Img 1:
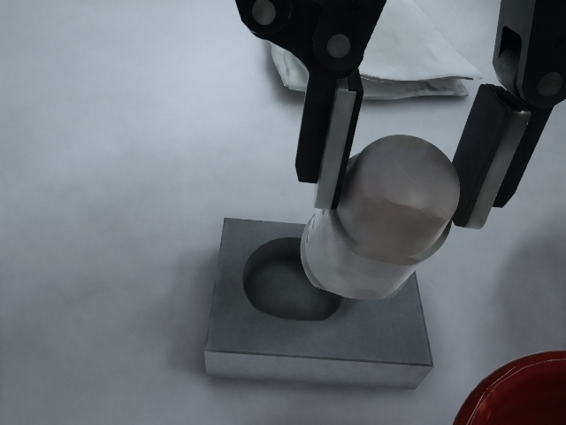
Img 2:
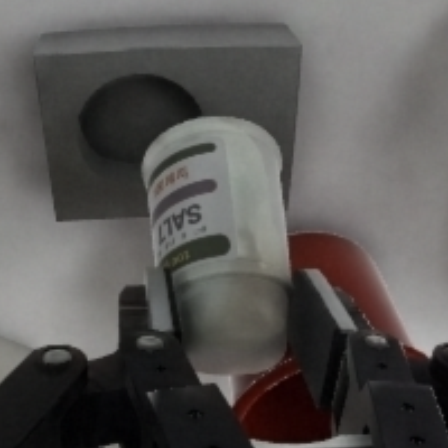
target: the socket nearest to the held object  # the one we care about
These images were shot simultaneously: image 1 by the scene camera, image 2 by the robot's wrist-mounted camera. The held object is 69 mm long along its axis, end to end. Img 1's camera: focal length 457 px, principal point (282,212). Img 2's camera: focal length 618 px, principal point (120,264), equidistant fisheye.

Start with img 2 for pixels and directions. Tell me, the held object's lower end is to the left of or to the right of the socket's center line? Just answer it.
Right
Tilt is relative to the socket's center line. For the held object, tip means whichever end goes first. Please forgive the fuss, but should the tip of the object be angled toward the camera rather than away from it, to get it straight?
No
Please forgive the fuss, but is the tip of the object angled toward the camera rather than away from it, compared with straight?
Yes
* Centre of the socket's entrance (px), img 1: (294,278)
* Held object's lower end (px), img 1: (355,252)
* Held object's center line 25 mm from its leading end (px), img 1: (371,232)
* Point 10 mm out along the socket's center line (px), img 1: (297,265)
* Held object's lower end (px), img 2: (211,163)
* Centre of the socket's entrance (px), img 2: (141,134)
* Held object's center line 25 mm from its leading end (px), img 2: (220,227)
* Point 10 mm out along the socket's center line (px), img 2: (141,147)
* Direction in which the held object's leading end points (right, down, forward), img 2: [-0.02, -0.86, 0.52]
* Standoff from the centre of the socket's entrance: 23 mm
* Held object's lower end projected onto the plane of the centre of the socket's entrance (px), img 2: (203,132)
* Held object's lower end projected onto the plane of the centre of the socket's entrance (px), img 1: (344,282)
